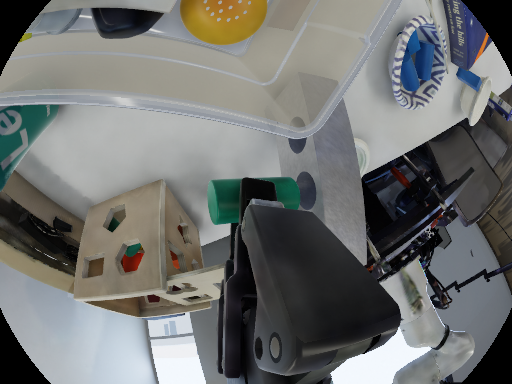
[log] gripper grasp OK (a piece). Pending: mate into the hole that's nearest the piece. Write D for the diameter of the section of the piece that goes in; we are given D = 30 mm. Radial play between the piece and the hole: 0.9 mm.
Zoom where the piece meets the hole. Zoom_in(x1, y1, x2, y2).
zoom_in(170, 130, 350, 310)
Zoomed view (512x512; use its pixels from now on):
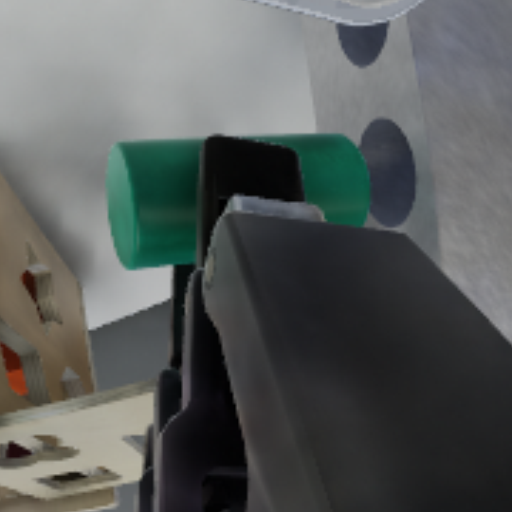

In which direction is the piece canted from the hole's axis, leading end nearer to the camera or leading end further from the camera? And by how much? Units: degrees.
8 deg further

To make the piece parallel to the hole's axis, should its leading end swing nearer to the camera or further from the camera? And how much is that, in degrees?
8 deg nearer
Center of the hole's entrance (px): (384,173)
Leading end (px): (338,187)
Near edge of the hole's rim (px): (416,168)
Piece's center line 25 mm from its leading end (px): (257,195)
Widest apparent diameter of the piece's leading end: 109 px
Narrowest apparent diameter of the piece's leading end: 62 px
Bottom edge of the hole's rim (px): (391,227)
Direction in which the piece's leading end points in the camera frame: [0.90, -0.07, 0.43]
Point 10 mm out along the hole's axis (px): (354,176)
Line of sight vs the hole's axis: 58 deg
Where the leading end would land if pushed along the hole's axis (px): (389,180)
